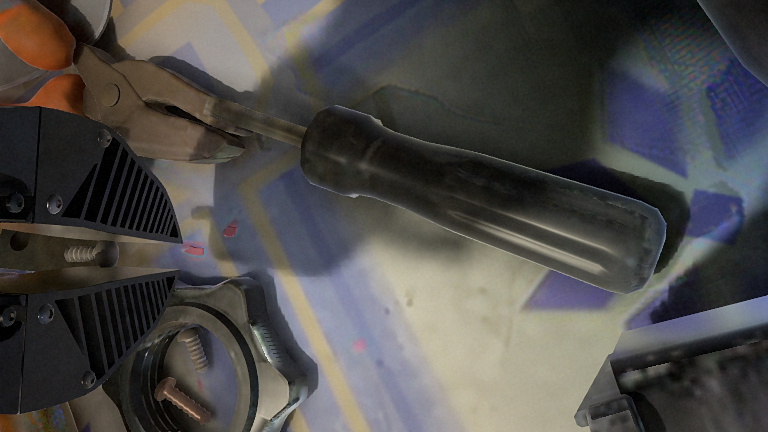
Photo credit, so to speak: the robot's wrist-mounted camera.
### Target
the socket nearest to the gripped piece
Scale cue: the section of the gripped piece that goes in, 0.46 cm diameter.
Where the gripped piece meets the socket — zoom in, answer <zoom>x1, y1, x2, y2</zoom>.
<zoom>0, 160, 160, 320</zoom>
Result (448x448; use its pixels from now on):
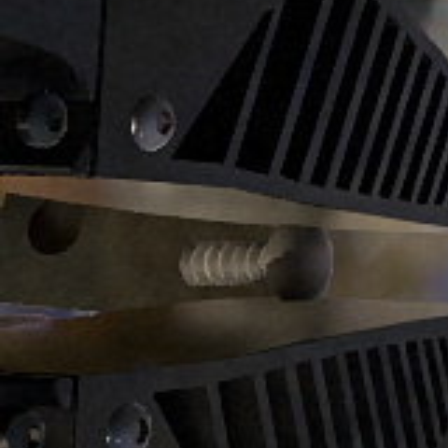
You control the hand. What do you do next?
Tilt the gripped piece's back end 15° toward the bottom of the picture and 4° toward the viewer, pivoting on its leading end. Move the gripped piece 1 mm away from the viewer. Then guide it straight in.
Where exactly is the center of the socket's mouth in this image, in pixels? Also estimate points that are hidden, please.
(55, 226)
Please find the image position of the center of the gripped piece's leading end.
(180, 263)
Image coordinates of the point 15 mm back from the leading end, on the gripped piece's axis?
(307, 261)
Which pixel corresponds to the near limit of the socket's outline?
(30, 218)
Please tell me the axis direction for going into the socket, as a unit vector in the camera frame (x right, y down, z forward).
[-0.90, -0.20, 0.38]
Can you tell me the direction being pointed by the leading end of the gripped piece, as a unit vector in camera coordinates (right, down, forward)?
[-0.97, 0.03, 0.26]
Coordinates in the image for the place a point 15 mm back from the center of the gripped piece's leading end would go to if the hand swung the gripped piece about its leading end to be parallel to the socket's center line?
(290, 298)
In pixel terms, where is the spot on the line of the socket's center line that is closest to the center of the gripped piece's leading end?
(186, 267)
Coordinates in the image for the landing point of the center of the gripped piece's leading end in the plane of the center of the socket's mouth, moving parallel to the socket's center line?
(48, 223)
